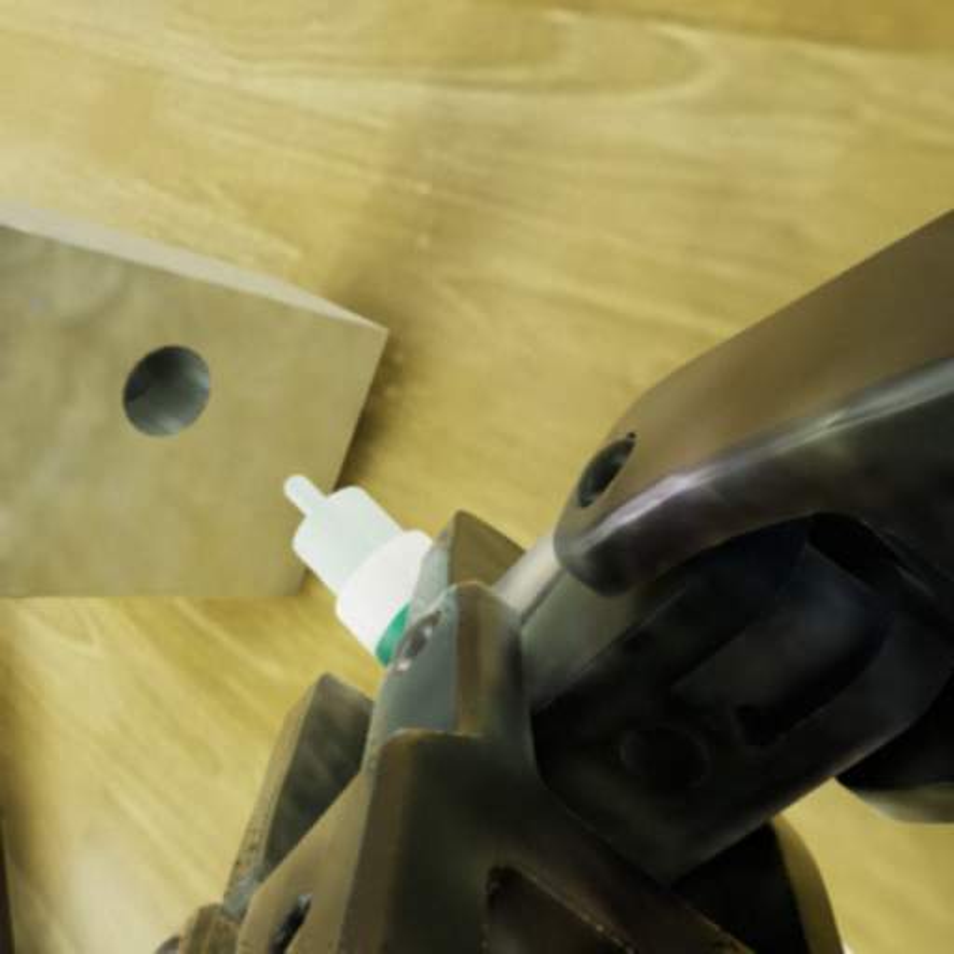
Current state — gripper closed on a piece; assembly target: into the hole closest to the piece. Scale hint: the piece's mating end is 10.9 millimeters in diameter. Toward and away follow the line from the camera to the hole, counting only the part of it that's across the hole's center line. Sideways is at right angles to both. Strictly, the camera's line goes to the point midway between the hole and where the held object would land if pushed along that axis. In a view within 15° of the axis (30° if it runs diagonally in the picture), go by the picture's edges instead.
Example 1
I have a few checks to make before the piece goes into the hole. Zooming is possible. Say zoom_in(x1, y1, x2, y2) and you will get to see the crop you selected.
zoom_in(40, 260, 520, 740)
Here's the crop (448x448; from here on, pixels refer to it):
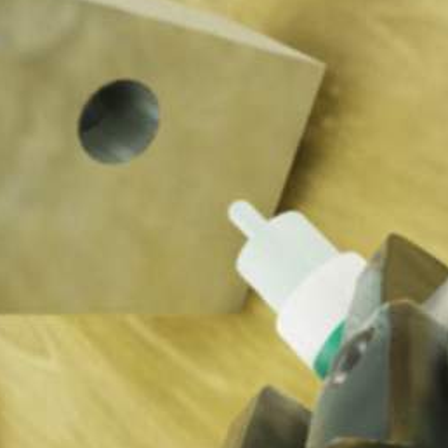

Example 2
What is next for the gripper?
Tilt the piece's tail end 10 degrees toward the top of the picture and 18 degrees to the near side, pivoting on its leading end. Shift the piece 2.1 mm to the near side. Then push it straight in.

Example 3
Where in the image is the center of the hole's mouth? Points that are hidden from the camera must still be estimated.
(120, 122)

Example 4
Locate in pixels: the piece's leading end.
(233, 204)

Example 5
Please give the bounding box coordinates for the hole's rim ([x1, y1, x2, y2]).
[78, 79, 160, 164]

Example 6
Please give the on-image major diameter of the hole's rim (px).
90 px

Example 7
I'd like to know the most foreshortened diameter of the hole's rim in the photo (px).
76 px

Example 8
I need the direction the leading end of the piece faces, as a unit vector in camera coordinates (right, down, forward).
[-0.68, -0.64, 0.35]

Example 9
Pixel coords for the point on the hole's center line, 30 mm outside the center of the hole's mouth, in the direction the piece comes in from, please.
(234, 199)

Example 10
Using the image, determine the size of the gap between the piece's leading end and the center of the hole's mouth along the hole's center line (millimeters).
28.1 mm

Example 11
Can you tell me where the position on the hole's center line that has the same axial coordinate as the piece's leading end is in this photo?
(226, 194)

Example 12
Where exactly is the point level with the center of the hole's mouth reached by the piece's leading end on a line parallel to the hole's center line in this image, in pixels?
(127, 132)
